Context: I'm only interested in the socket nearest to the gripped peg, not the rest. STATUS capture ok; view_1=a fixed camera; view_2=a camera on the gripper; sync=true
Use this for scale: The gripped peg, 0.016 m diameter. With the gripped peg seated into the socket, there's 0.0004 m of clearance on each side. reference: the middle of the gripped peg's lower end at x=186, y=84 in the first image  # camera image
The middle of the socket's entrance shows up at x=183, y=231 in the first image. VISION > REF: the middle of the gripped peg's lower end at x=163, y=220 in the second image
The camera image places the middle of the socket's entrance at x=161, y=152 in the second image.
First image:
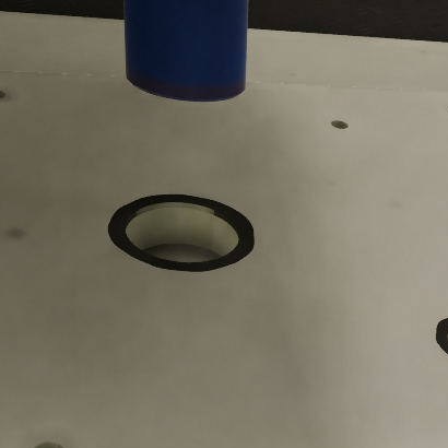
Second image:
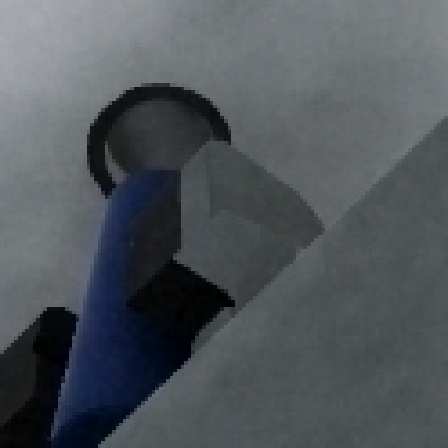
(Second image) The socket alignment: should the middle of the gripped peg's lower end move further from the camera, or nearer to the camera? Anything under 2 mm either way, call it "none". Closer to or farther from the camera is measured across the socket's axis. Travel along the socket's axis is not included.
none
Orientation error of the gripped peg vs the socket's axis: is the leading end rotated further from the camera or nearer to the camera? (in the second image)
Nearer
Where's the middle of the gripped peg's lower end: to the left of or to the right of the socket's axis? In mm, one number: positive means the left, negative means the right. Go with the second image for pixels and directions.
-0.1
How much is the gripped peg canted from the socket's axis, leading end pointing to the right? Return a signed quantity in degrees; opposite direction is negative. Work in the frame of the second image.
5
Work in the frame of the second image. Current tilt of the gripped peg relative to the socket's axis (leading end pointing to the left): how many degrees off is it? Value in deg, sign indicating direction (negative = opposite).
-5
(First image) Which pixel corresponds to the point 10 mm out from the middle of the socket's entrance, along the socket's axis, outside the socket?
x=185, y=174
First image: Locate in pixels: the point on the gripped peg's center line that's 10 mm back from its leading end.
x=186, y=8
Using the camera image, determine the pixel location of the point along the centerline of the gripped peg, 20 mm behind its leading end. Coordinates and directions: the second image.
x=150, y=306
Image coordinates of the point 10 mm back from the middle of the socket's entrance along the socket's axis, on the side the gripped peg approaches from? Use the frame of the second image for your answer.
x=161, y=178
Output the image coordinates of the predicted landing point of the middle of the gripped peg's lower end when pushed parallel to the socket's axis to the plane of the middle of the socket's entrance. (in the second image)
x=162, y=153
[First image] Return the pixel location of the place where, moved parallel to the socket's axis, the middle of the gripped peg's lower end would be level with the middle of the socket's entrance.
x=182, y=231
